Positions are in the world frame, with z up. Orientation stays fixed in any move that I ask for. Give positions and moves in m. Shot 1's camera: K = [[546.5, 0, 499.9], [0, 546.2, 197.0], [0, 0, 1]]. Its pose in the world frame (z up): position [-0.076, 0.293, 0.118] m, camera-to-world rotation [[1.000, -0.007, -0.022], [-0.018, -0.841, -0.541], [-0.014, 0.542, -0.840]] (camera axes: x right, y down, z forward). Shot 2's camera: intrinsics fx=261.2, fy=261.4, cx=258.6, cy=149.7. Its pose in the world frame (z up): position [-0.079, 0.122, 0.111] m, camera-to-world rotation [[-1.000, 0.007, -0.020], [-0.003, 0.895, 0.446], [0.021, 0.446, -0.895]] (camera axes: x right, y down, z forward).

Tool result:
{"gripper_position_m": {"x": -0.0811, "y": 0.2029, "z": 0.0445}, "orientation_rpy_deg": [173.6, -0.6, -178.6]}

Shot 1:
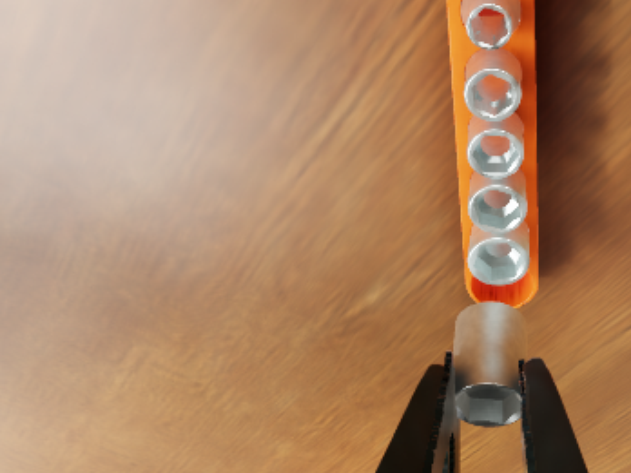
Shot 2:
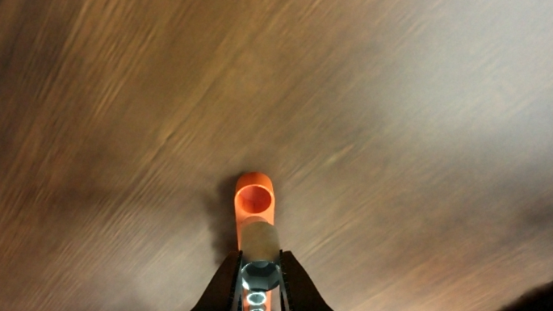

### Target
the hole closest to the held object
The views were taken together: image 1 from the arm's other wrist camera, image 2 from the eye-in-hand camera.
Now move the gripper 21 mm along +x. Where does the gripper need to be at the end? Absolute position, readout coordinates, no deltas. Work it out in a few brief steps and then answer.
Now at {"x": -0.0811, "y": 0.2029, "z": 0.0445}
Move by {"x": 0.0210, "y": 0.0000, "z": 0.0000}
x: -0.0811 + 0.0210 = -0.0601
y: 0.2029 + 0.0000 = 0.2029
z: 0.0445 + 0.0000 = 0.0445
Answer: {"x": -0.0601, "y": 0.2029, "z": 0.0445}

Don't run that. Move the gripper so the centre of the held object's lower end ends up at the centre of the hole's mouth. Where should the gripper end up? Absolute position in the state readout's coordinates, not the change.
{"x": -0.0789, "y": 0.1981, "z": 0.0265}

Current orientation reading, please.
[173.6, -0.6, -178.6]
